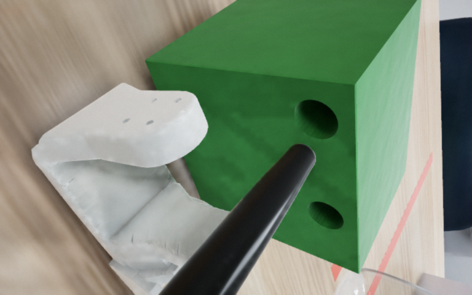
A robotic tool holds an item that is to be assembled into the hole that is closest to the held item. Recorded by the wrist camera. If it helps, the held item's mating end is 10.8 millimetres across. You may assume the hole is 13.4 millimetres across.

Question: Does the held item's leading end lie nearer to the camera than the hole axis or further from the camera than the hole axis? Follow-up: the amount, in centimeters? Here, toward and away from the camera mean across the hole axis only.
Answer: nearer, 0.40 cm

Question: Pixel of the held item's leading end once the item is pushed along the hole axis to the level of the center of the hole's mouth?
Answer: (330, 117)

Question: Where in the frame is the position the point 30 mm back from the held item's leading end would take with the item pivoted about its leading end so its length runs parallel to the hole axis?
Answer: (238, 242)

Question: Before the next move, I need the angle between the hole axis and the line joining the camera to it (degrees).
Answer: 44 degrees

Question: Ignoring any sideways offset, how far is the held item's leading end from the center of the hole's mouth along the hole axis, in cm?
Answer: 1.50 cm

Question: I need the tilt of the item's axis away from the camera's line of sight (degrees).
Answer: 49 degrees

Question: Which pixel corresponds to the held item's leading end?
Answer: (305, 151)

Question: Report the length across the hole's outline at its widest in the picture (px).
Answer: 48 px

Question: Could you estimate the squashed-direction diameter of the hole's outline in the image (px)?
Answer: 35 px

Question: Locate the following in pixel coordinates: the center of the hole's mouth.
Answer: (315, 120)

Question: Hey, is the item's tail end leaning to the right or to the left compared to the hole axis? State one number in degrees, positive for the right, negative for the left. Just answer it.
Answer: 0
